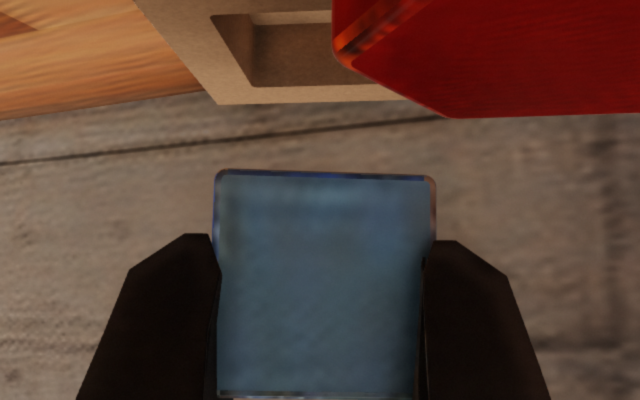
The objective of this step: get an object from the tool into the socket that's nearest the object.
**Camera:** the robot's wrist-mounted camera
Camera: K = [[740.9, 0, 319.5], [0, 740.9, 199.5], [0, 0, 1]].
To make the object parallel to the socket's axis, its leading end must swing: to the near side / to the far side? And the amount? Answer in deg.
Far side, 1 degree

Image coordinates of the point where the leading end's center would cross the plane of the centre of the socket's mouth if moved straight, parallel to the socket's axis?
[320, 24]

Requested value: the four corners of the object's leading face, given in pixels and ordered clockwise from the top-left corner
[214, 166], [437, 173], [398, 204], [226, 199]

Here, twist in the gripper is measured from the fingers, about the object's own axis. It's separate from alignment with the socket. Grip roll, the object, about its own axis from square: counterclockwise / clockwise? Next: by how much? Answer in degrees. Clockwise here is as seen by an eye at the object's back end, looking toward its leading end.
Clockwise, 6 degrees

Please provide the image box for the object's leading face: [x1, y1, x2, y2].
[214, 166, 437, 204]

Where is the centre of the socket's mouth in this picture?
[331, 52]

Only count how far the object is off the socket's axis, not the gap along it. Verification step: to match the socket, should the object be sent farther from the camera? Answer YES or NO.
YES

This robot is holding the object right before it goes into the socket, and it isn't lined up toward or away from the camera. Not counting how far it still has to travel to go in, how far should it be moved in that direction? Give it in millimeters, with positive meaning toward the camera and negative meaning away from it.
-12.2 mm

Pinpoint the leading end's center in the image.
[319, 188]

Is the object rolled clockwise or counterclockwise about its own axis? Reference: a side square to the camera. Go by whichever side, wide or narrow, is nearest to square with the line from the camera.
Clockwise

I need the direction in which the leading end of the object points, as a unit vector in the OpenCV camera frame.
[0.02, -0.99, 0.15]

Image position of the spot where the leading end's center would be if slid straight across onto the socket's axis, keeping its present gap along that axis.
[331, 202]

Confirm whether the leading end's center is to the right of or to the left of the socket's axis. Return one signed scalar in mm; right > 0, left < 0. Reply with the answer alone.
-1.9

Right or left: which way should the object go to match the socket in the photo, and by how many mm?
Right, 1.9 mm

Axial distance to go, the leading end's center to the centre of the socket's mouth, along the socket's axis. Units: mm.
26.3 mm

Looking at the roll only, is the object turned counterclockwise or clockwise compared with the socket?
Clockwise
